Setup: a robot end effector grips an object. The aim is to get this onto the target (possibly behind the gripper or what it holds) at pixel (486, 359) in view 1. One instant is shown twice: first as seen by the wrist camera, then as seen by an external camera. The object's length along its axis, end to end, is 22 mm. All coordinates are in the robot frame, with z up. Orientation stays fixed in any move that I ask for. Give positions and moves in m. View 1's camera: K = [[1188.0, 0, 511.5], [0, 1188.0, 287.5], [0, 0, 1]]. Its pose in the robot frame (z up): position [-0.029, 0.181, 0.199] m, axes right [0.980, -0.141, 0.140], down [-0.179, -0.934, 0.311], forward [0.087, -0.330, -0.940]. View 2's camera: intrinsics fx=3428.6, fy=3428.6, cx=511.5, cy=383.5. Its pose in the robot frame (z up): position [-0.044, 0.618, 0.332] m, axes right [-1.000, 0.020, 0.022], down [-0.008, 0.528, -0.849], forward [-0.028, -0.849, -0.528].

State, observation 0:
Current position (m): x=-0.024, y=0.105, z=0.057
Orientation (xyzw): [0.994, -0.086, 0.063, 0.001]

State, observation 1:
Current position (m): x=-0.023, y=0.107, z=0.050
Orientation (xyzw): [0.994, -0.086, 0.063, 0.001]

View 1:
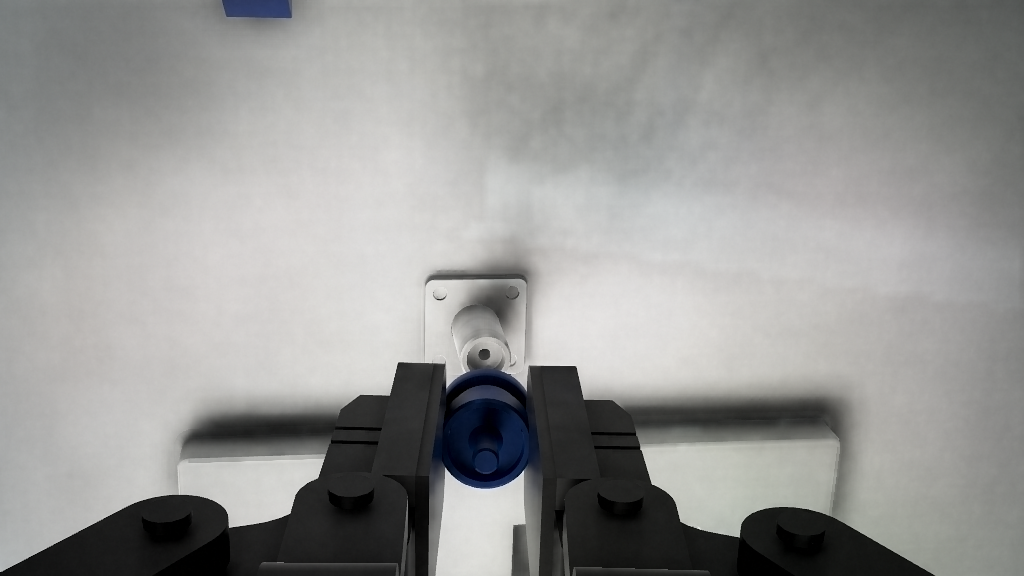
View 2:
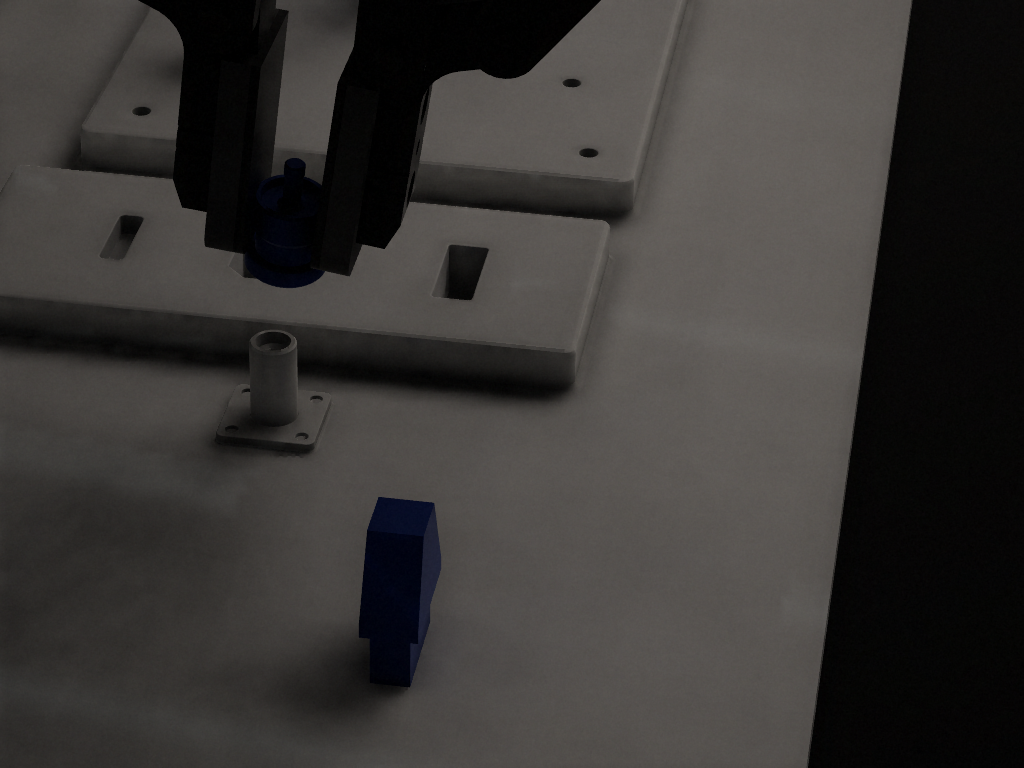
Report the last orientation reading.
[0.994, -0.086, 0.063, 0.001]
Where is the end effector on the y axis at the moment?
0.107 m
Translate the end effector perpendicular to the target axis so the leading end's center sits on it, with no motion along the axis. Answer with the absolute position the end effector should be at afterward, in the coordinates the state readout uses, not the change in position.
x=-0.021, y=0.110, z=0.050
